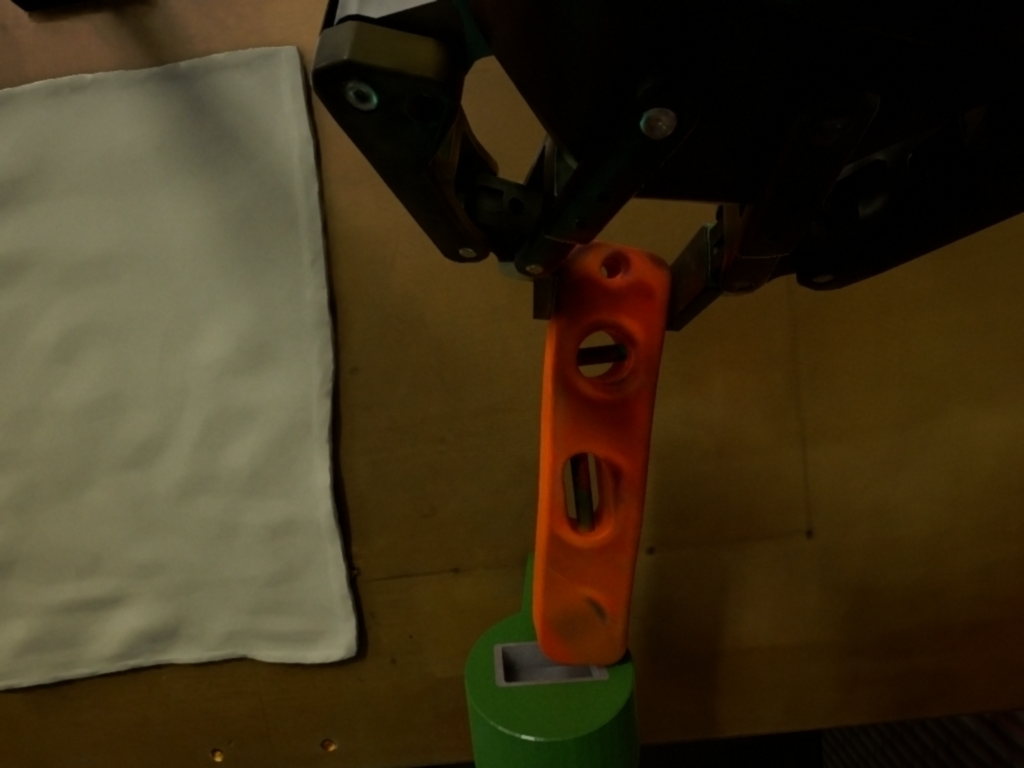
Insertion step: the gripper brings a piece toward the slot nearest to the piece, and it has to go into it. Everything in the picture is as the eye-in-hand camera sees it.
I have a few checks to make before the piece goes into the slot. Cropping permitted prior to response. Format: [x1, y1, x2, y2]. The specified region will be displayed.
[360, 350, 760, 750]
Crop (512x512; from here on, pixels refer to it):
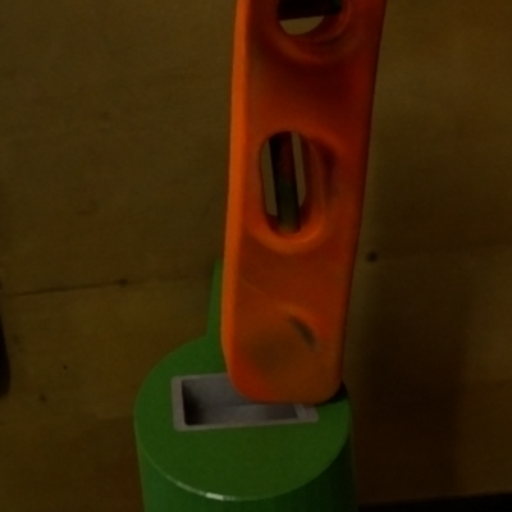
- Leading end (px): [276, 385]
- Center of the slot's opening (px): [240, 397]
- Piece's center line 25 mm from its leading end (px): [282, 319]
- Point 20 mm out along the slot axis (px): [235, 343]
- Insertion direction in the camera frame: [0.10, 0.99, 0.12]
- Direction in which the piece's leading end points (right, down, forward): [-0.05, 0.99, 0.17]
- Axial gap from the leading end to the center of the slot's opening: 2.2 mm
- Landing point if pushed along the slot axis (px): [277, 391]
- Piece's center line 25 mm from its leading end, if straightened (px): [271, 317]
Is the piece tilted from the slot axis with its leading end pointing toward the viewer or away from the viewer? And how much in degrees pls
2 deg away
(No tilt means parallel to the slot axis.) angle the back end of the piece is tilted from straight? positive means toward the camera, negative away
+2°
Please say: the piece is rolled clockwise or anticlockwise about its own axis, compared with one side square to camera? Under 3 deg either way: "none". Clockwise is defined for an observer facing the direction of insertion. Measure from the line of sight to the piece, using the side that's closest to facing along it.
Anticlockwise
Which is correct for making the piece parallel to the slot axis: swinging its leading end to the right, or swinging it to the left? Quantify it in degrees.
8 deg right
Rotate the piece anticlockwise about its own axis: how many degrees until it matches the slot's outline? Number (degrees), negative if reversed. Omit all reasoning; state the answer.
-1
